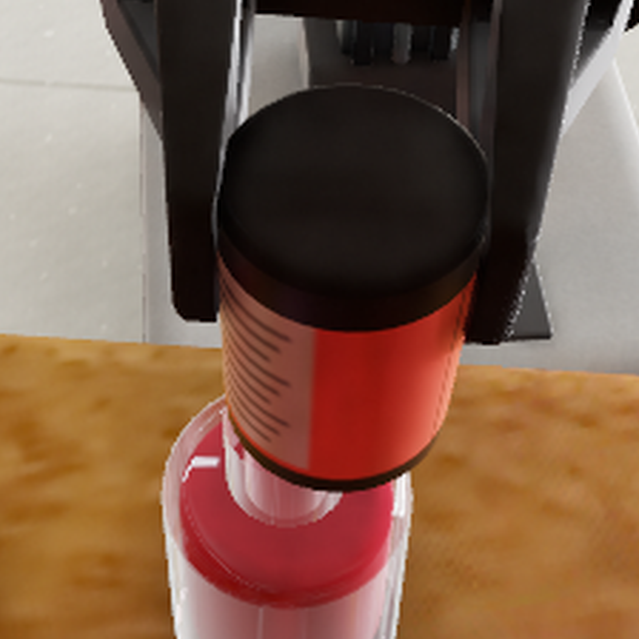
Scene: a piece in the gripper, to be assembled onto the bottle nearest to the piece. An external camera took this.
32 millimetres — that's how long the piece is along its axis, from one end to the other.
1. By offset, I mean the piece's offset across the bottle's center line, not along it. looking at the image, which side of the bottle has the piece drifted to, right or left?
right
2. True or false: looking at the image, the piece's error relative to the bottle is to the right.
True
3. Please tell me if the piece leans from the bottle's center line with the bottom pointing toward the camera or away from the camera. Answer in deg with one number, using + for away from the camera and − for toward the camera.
-0.5
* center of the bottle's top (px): (287, 418)
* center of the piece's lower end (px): (335, 393)
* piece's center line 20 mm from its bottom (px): (345, 269)
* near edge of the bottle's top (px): (284, 476)
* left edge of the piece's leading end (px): (225, 388)
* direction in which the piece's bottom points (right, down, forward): [0.02, 0.60, 0.80]
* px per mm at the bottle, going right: 9.9
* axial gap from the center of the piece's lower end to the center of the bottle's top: 0.005 m
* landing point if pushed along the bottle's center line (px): (333, 420)
